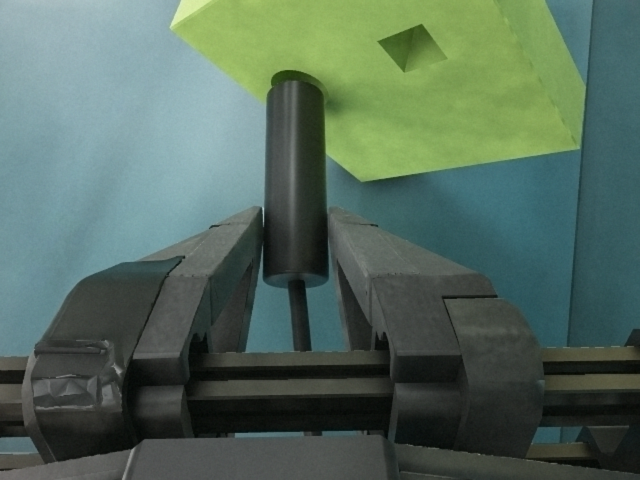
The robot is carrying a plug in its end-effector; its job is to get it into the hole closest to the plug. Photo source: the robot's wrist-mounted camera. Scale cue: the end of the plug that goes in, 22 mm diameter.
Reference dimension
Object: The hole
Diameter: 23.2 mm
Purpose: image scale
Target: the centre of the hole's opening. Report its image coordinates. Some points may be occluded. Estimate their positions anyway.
[299, 90]
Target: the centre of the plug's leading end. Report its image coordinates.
[295, 97]
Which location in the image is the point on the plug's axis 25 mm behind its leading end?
[295, 155]
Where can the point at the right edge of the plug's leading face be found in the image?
[323, 101]
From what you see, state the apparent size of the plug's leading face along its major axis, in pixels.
58
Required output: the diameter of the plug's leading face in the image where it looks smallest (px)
35
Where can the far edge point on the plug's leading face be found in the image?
[290, 114]
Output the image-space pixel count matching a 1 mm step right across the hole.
2.6
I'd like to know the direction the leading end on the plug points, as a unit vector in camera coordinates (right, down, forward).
[-0.02, -0.94, 0.34]
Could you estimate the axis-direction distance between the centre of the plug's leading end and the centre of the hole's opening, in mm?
5
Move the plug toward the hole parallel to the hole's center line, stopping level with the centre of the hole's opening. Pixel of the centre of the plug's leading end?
[298, 86]
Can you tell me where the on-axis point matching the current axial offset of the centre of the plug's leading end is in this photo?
[296, 101]
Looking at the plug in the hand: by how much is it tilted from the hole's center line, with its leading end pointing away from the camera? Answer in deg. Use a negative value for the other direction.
5
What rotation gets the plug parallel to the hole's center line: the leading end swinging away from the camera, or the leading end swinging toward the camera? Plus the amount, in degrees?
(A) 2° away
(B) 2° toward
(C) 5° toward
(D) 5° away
C
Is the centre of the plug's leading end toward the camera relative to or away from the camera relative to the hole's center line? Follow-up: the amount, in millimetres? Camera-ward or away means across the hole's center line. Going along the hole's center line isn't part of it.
2 mm toward
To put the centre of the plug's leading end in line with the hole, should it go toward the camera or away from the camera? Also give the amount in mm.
2 mm away
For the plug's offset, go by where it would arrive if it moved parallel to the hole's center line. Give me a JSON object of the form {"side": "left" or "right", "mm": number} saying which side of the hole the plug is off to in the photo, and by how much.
{"side": "left", "mm": 1}
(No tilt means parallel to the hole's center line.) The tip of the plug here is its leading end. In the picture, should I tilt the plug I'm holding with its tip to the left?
No
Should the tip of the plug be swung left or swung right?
It should be swung right.
